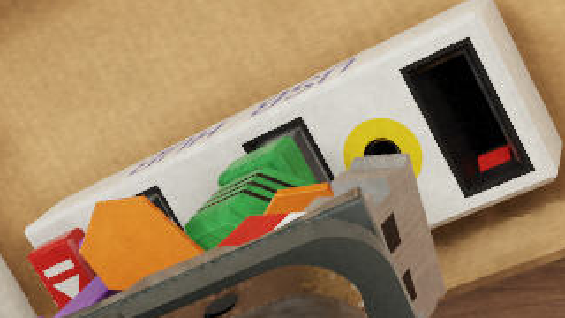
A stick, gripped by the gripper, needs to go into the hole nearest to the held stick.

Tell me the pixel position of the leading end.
(404, 221)
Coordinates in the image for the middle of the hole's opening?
(467, 119)
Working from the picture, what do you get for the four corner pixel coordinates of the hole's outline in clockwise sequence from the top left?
(407, 72), (465, 45), (526, 167), (468, 190)
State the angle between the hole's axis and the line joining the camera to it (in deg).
19°
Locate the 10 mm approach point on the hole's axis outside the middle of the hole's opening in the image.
(462, 131)
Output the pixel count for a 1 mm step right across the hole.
3.6
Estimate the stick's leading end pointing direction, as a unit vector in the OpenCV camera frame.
[0.47, -0.46, 0.75]
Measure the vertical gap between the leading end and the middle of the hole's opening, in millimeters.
78.5 mm
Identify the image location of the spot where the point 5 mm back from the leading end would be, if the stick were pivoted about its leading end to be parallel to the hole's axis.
(400, 230)
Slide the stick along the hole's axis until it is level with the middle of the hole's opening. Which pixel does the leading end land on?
(455, 114)
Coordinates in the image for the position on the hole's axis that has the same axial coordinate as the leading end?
(419, 229)
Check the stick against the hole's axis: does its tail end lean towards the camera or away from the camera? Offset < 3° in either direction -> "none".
away
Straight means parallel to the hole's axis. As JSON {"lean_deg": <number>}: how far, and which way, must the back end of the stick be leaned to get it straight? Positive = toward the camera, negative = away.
{"lean_deg": 11}
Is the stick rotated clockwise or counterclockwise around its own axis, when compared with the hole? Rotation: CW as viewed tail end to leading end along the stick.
clockwise
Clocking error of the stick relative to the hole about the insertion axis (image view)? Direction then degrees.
CW 14 deg
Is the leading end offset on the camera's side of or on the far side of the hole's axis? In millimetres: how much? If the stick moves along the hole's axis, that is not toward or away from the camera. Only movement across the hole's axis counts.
camera's side, 0.2 mm
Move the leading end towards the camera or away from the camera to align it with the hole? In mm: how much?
away, 0.2 mm
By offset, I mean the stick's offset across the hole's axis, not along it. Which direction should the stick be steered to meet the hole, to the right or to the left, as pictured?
It should be steered to the right.
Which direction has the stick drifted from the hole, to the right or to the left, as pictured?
It has drifted to the left.
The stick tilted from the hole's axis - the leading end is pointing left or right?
right
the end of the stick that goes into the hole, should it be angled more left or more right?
left
